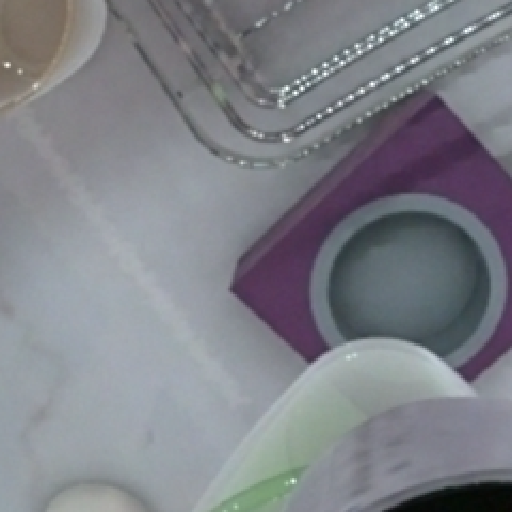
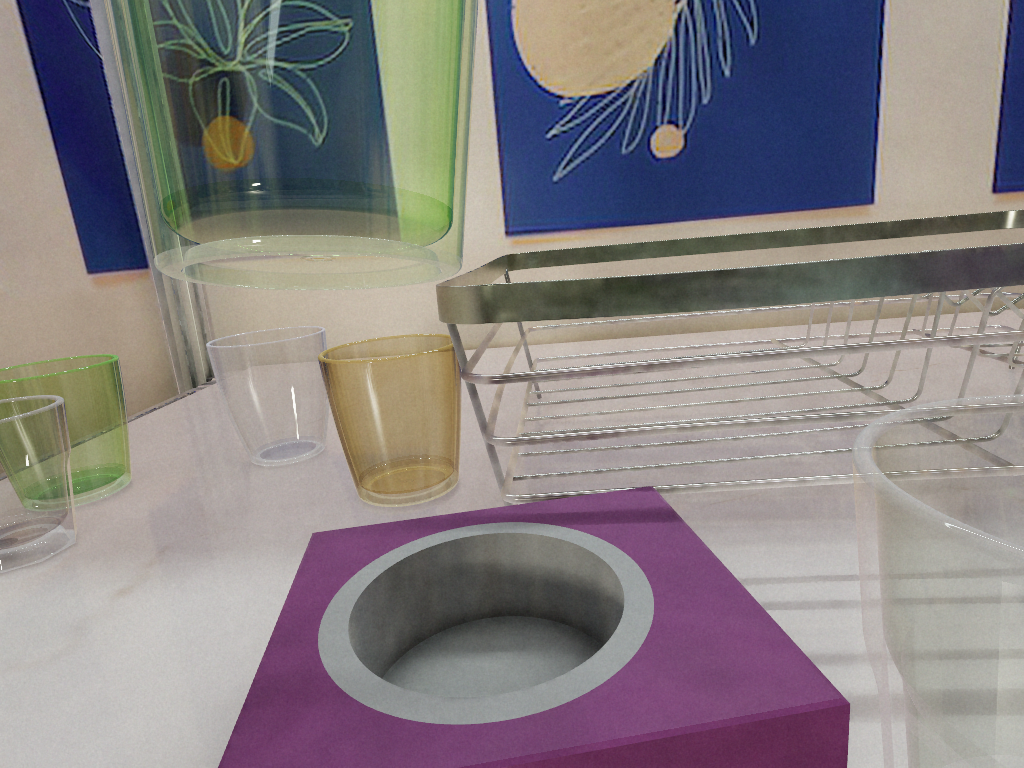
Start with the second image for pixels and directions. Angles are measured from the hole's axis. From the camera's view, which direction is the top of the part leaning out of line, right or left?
Right
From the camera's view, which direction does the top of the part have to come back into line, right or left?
Left
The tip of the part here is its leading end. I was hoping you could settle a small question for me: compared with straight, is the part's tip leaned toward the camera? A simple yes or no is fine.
Yes
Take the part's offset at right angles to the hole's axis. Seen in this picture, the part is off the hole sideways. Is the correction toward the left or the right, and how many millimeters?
Toward the right, 27 mm
